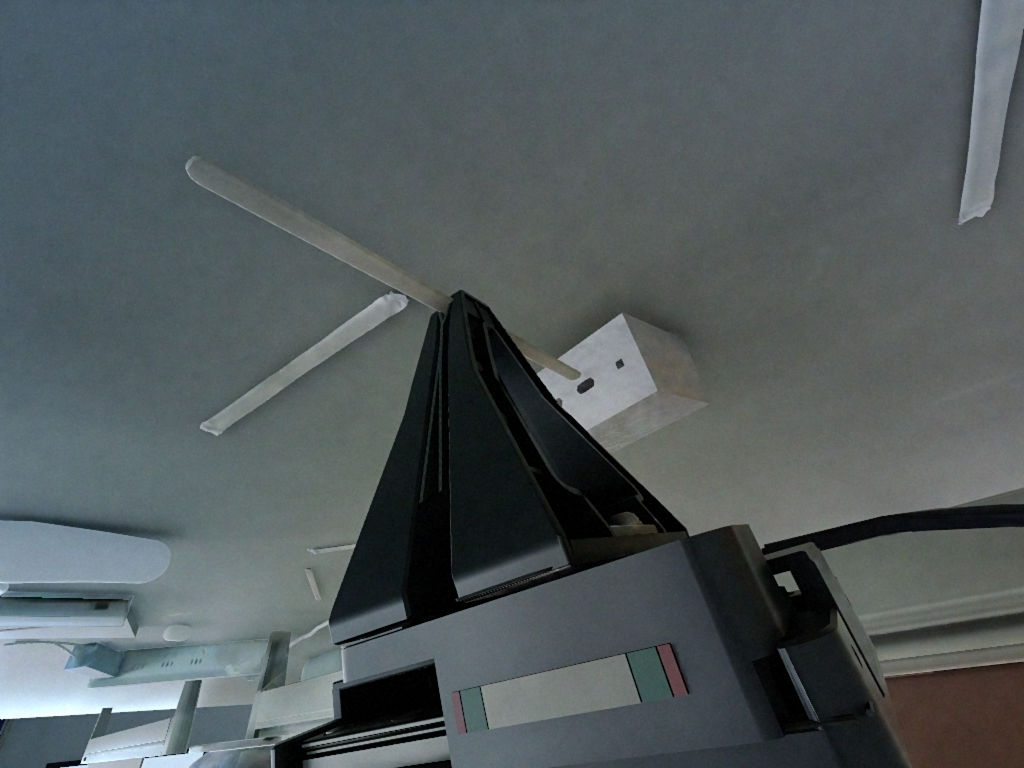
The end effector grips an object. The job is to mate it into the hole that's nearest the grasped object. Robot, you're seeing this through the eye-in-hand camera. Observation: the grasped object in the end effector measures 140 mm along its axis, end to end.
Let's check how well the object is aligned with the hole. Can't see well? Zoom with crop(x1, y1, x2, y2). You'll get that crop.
crop(500, 330, 600, 430)
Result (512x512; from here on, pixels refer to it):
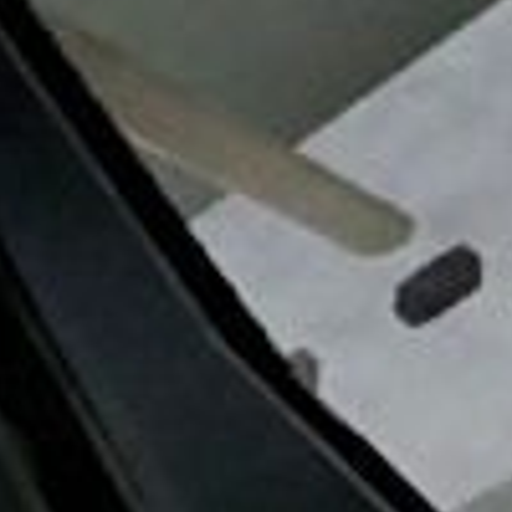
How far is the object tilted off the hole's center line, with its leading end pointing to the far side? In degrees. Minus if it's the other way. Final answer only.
8.1
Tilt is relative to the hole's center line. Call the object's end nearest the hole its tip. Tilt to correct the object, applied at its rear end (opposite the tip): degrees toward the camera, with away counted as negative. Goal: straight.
-8.1°
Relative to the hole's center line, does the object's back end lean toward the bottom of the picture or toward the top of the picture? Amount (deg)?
up, 8.2°
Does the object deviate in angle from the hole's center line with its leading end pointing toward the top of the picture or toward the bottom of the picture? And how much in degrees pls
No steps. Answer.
down, 8.2°
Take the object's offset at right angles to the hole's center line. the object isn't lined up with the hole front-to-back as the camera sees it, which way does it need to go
forward, toward the camera
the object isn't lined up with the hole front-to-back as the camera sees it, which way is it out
back, away from the camera
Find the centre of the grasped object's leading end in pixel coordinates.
(397,243)
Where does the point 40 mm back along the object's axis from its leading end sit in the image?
(123,91)
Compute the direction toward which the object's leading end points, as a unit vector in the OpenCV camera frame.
[0.56, 0.24, 0.79]
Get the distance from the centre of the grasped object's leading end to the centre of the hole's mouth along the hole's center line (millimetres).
3.8 mm
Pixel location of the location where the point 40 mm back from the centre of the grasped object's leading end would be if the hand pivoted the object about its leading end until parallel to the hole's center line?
(38,163)
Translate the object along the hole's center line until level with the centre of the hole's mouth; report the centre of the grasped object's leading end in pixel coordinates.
(425,249)
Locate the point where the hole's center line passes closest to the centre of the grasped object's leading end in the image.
(409,280)
